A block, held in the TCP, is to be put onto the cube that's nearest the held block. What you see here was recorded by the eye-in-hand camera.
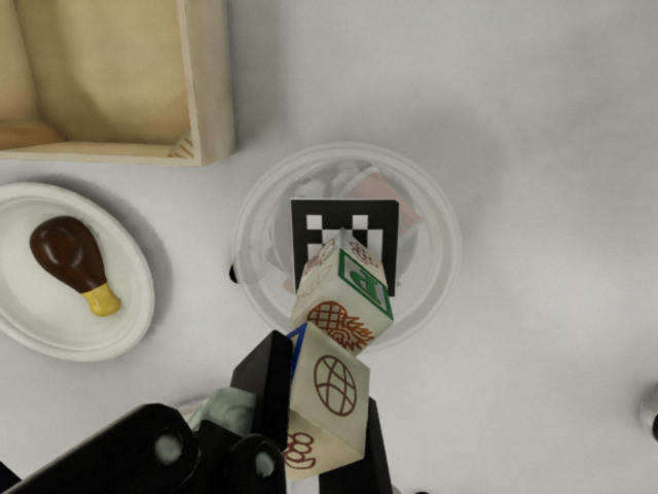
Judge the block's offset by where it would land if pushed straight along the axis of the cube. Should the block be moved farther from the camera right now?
No
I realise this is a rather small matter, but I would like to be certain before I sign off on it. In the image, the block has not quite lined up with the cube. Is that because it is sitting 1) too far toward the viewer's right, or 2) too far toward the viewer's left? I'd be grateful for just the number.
2
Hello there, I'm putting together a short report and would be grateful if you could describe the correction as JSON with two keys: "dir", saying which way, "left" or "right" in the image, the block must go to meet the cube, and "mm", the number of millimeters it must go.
{"dir": "right", "mm": 9.5}
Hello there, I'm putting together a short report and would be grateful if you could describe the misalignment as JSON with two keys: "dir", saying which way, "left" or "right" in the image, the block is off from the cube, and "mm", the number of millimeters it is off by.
{"dir": "left", "mm": 9.5}
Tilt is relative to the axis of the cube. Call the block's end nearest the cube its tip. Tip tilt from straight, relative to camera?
14° toward the camera.
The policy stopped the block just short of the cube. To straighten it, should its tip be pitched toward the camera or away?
Its tip should be pitched away from the camera.
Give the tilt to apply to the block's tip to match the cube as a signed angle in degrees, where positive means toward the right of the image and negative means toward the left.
-4°
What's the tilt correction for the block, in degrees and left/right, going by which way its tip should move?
4° left
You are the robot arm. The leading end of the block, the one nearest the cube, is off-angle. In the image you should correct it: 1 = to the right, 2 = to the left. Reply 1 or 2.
2
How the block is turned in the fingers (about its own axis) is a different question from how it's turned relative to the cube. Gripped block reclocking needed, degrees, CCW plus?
+3°
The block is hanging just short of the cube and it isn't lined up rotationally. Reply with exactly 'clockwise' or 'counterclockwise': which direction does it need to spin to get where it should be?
counterclockwise
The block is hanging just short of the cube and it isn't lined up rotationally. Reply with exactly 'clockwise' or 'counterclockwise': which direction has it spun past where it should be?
clockwise
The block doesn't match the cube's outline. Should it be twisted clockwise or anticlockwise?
anticlockwise
